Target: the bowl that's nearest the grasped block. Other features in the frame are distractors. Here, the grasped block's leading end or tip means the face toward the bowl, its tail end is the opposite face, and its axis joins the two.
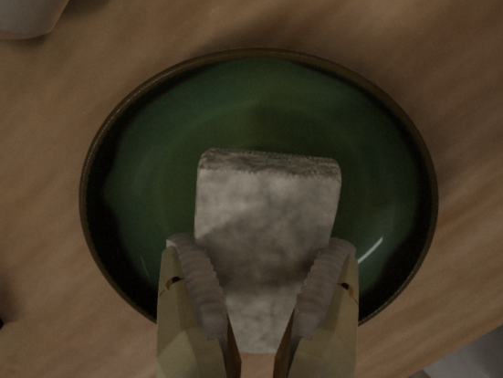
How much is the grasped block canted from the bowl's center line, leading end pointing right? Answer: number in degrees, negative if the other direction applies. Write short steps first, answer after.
Leading end at (263, 240)
30 mm back along its center line: (261, 274)
If it were straight, that would be at (262, 278)
The difference has a component of 0.7 px left
At about 2.06 px/mm, that's 0.7 / 2.06 = 0.3 mm
Its tail end leans asin(0.3 / 30) = 1° that way, so its leading end points right
Answer: 1
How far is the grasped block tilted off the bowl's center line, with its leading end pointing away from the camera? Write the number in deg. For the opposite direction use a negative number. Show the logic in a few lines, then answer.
If it were straight, the grasped block would be seen about 37° from end-on
It's seen about 33° from end-on
Its tail end leans 37 - 33 = 4° closer to the camera, so its leading end points farther from the camera
Answer: 4
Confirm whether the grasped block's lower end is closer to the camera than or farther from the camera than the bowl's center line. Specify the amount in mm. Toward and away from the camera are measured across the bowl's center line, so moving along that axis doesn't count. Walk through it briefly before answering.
Leading end at (263, 240), bowl at (263, 229)
Gap along the axis ≈ 5.5 mm
Pushed straight in, it lands at (264, 234)
Its miss has a component of 4.9 px farther from the camera
Scale that way ≈ 1.44 px/mm
Offset = 4.9 / 1.44 = 3.4 mm
Answer: 3.4 mm farther
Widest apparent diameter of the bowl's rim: 344 px
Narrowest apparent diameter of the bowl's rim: 288 px
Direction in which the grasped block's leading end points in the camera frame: [-0.04, -0.36, 0.93]
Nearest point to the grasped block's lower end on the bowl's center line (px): (263, 235)
